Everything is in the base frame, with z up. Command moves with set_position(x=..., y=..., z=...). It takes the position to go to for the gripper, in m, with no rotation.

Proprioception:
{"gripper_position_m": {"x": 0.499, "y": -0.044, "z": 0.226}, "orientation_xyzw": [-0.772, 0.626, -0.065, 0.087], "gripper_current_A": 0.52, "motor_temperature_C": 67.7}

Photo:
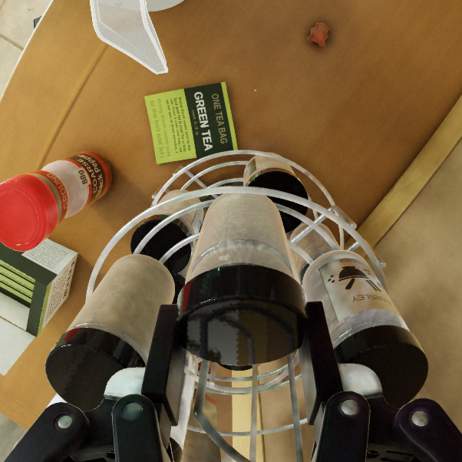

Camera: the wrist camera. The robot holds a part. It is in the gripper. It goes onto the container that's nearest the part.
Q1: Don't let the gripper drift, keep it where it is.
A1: set_position(x=0.499, y=-0.044, z=0.226)
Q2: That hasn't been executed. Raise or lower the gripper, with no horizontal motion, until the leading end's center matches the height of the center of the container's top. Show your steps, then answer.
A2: Now at {"x": 0.499, "y": -0.044, "z": 0.226}
Move by {"x": 0.000, "y": 0.000, "z": -0.010}
x: 0.499 + 0.000 = 0.499
y: -0.044 + 0.000 = -0.044
z: 0.226 - 0.010 = 0.216
So: set_position(x=0.499, y=-0.044, z=0.216)
